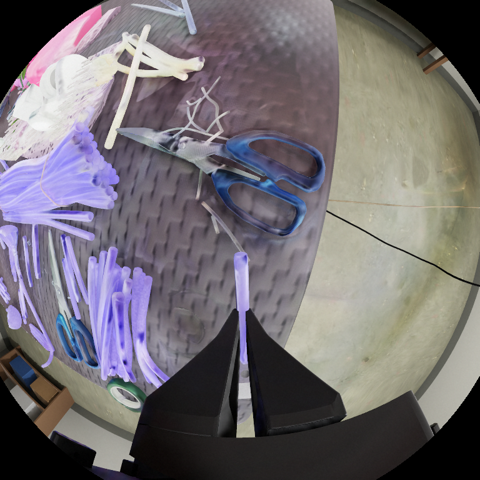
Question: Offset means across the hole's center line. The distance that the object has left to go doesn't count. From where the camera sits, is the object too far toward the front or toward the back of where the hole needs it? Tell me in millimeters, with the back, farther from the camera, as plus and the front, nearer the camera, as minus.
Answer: -6.5 mm
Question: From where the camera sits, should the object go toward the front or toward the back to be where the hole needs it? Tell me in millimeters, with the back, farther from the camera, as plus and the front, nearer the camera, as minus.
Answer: +6.5 mm
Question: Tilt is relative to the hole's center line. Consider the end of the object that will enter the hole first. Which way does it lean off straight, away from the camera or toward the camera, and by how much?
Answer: Toward the camera, 4°
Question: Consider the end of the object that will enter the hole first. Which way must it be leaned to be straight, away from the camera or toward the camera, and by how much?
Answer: Away from the camera, 4°
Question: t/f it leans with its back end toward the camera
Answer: false
